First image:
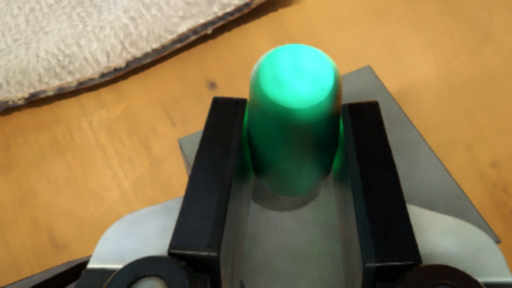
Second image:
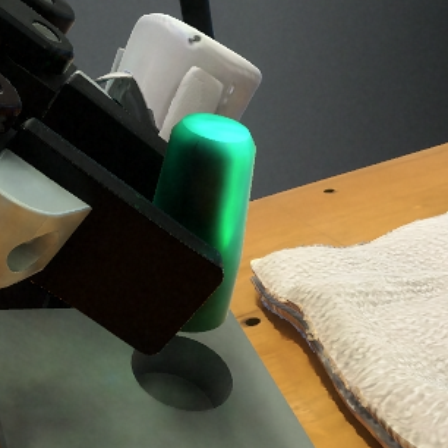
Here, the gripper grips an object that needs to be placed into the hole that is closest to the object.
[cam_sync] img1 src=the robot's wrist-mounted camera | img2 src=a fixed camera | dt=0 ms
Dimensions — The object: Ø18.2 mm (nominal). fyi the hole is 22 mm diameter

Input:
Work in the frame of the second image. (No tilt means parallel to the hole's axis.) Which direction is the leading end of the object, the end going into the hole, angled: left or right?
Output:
right

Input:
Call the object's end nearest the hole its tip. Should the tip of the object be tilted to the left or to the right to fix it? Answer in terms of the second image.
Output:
The tip should be tilted to the left.

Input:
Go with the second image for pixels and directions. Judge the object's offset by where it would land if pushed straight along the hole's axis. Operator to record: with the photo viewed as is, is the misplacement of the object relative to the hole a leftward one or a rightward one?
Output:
Leftward

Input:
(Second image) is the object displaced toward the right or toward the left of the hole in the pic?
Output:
toward the left

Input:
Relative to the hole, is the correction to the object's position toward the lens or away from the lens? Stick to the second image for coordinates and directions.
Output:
Away from the lens

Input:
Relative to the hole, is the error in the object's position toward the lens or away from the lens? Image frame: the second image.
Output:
Toward the lens

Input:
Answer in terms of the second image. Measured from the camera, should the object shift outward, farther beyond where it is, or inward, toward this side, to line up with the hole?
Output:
Outward
